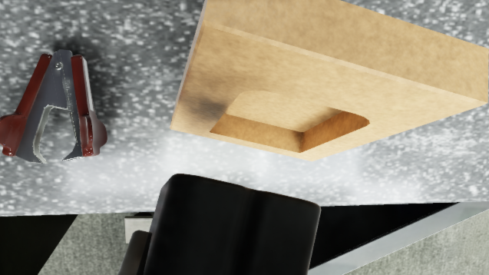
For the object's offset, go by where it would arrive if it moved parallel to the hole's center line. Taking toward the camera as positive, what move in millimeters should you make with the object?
-13 mm

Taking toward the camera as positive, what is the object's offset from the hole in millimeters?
13 mm

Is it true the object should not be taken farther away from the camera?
No

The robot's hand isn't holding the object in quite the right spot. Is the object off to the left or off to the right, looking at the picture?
It's off to the left.

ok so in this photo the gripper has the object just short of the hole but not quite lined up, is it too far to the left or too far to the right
too far to the left
